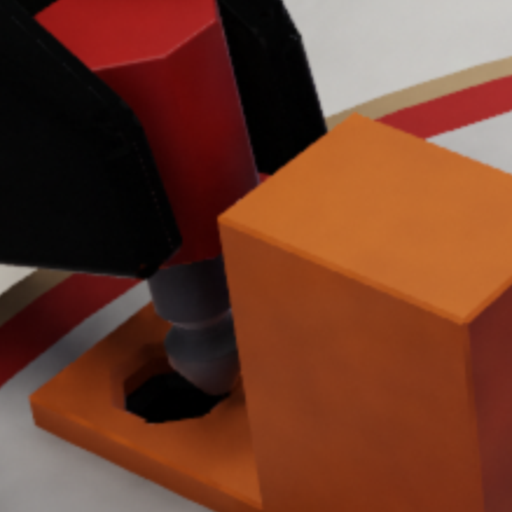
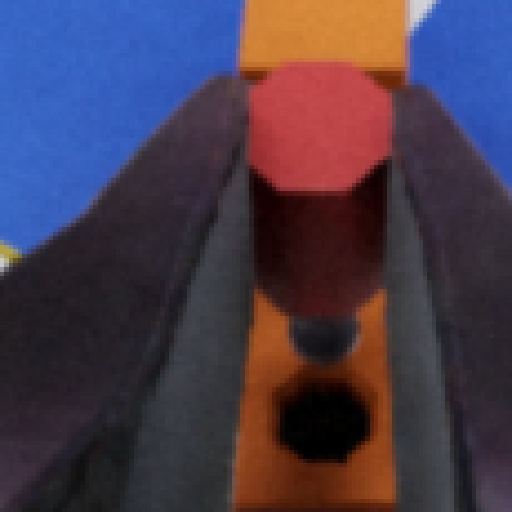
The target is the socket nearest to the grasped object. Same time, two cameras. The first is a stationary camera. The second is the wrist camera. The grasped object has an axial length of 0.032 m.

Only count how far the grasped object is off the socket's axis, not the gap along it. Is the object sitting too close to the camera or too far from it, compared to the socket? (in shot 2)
Too far
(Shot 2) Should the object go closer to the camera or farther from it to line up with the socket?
Closer
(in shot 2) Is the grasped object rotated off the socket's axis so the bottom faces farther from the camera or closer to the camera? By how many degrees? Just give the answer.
5.5° farther
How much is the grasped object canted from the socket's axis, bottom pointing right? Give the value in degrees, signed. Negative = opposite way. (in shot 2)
+0.3
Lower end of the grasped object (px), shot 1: [220, 386]
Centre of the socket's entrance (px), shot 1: [175, 379]
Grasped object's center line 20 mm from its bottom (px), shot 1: [161, 160]
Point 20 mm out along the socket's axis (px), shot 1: [136, 163]
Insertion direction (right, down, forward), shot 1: [-0.02, 0.79, 0.61]
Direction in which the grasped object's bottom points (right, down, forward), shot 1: [0.06, 0.82, 0.57]
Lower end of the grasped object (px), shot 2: [325, 356]
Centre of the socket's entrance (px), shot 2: [322, 414]
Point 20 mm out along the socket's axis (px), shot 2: [317, 253]
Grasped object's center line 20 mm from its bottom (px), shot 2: [319, 215]
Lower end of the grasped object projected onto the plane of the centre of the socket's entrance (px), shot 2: [325, 367]
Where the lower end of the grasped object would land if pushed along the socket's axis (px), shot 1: [222, 401]
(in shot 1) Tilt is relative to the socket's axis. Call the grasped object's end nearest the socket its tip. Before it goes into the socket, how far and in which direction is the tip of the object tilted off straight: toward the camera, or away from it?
4.0° toward the camera
